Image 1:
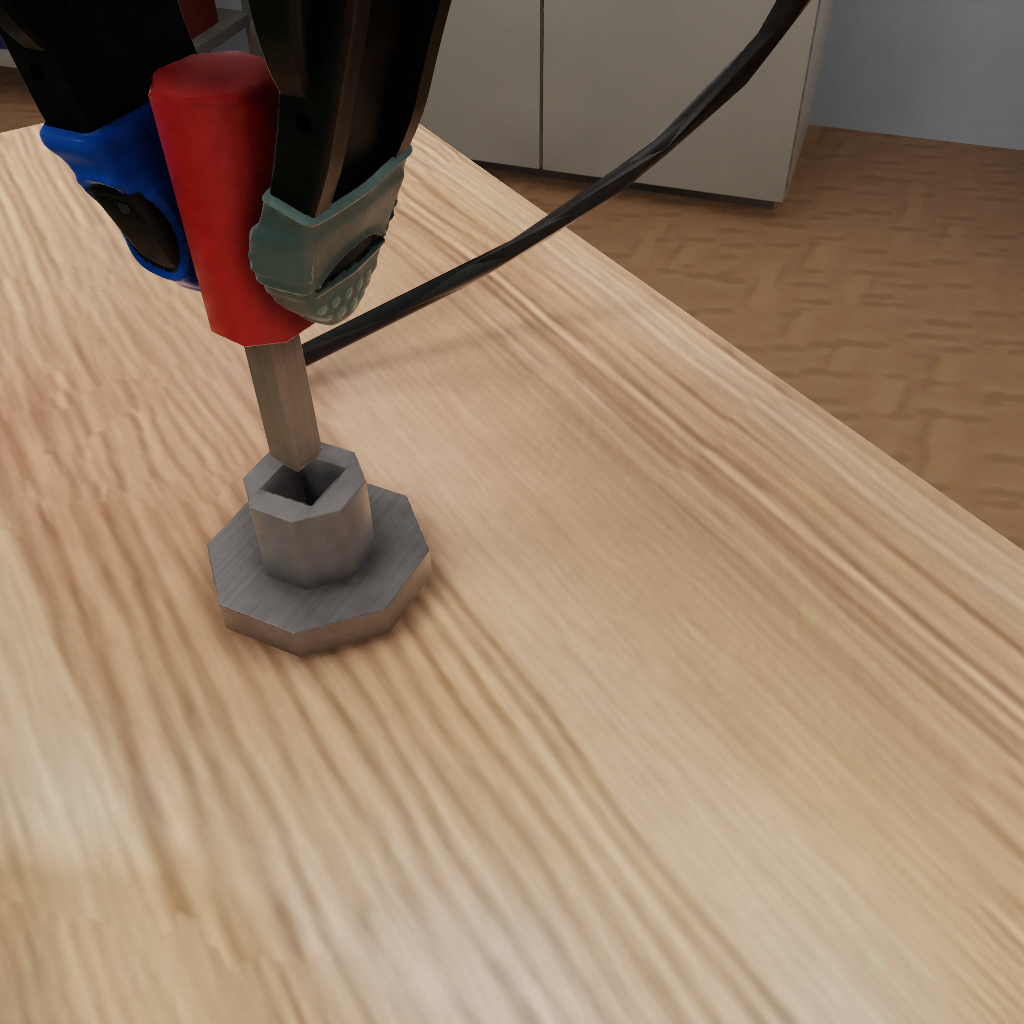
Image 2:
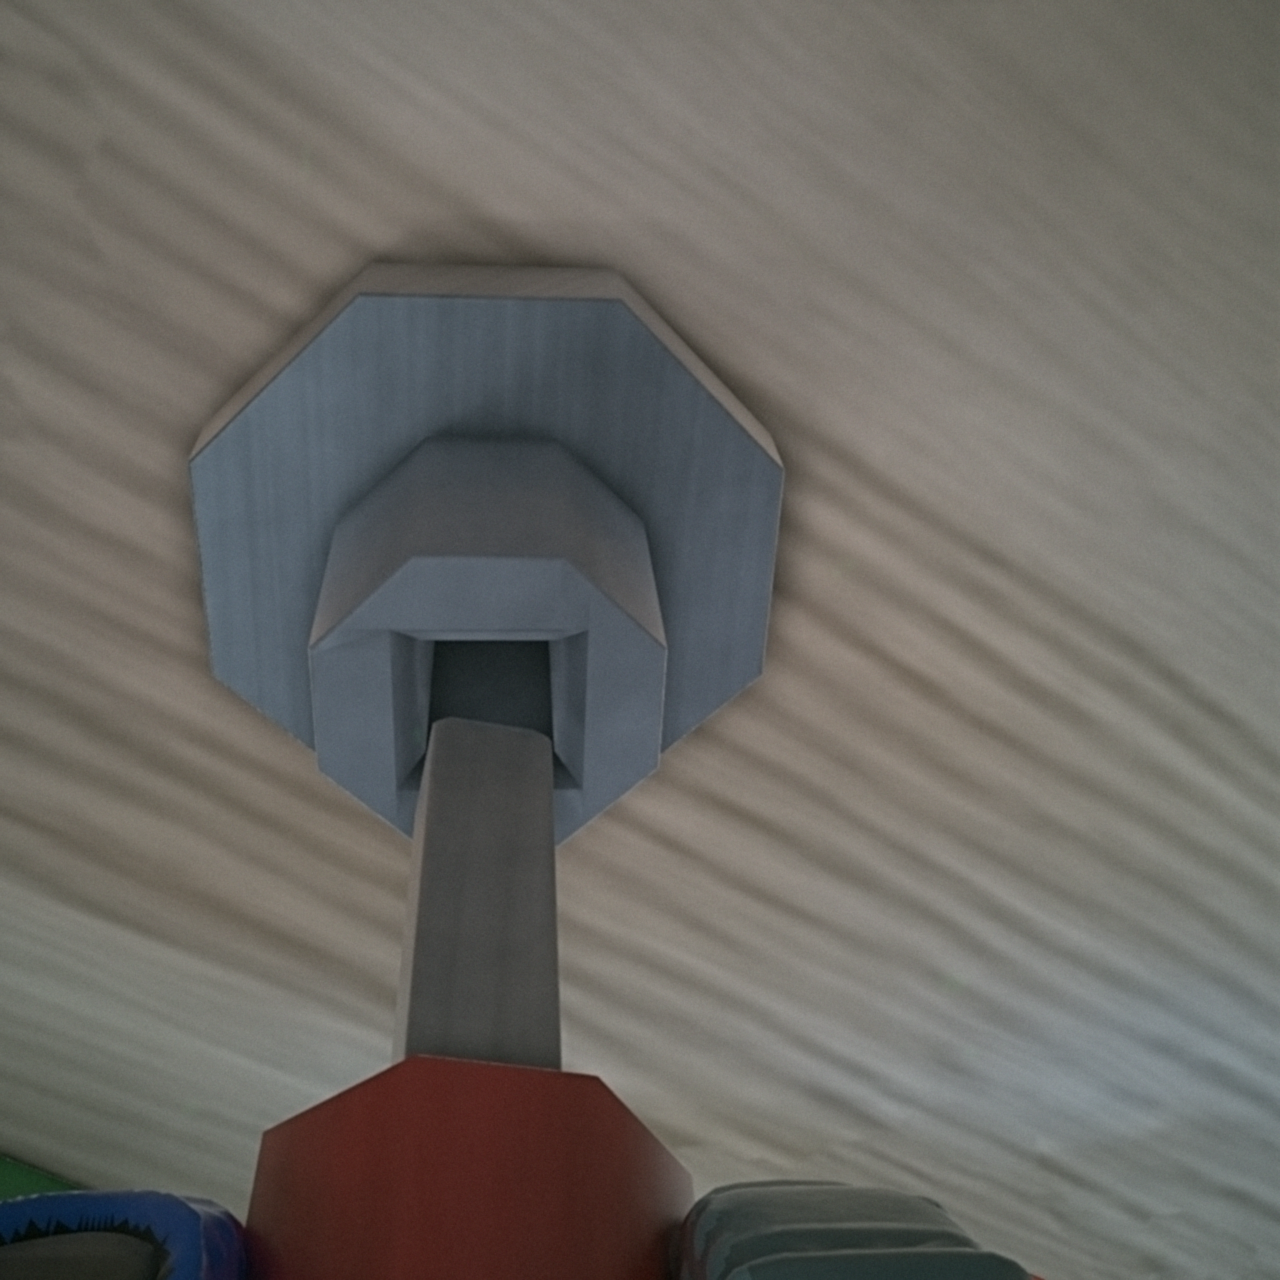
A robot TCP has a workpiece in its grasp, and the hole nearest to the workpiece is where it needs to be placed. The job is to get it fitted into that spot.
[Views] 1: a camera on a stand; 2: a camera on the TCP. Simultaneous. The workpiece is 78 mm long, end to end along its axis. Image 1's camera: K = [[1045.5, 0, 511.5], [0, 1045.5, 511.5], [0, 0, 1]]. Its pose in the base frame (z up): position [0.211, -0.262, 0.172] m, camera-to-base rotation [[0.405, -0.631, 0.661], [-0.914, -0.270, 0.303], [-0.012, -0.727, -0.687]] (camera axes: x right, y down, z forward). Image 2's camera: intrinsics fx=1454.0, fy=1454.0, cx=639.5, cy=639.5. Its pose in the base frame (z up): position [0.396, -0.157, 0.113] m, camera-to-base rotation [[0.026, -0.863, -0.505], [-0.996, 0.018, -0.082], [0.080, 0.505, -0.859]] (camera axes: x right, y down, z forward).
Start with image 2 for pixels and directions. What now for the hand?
Roll the workpiece 11° counterclockwise, as seen from its back end. Then push it straight in.

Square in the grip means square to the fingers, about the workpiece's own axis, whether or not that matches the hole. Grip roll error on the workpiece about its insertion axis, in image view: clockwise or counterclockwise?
clockwise

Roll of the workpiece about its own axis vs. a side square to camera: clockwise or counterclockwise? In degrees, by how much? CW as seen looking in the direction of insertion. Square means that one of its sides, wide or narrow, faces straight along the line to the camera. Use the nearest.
Clockwise, 9°

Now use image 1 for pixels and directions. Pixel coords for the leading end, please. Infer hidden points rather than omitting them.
(298, 459)

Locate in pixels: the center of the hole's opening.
(304, 478)

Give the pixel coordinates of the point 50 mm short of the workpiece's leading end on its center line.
(249, 238)

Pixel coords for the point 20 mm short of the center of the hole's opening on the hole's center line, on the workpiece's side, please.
(288, 401)

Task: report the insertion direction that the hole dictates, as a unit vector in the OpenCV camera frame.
[0.01, 0.73, 0.69]

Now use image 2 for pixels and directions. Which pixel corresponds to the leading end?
(483, 758)

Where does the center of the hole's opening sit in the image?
(489, 712)

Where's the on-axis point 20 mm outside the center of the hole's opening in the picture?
(486, 904)

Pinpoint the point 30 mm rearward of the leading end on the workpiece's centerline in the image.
(470, 1123)

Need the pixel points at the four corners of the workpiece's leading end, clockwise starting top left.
(438, 705), (547, 722), (526, 808), (420, 793)

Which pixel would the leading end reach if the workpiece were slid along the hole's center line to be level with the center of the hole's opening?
(484, 714)

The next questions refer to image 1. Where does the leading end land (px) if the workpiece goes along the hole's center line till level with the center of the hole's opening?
(302, 478)

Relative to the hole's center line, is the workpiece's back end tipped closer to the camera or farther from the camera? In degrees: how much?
0°
